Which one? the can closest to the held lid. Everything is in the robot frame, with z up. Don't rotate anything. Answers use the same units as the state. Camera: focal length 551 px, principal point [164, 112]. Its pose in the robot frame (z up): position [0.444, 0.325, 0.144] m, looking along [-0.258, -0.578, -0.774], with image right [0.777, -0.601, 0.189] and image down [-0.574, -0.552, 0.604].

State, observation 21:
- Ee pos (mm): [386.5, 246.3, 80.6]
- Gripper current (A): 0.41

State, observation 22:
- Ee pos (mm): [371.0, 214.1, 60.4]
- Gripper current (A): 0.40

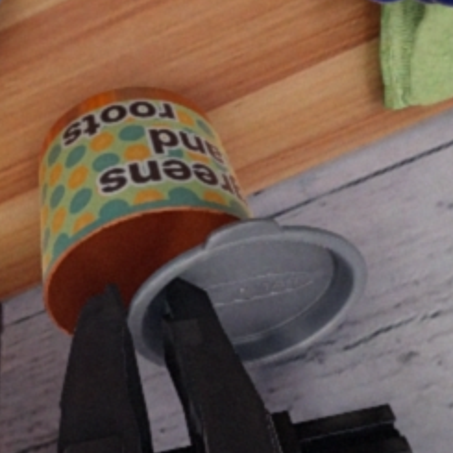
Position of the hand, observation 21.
[386.5, 246.3, 80.6]
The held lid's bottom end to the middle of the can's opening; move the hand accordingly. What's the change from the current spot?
[-17.8, 12.9, -5.6]
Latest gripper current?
0.40 A
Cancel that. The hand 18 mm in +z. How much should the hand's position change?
[0.0, 0.0, 18.0]
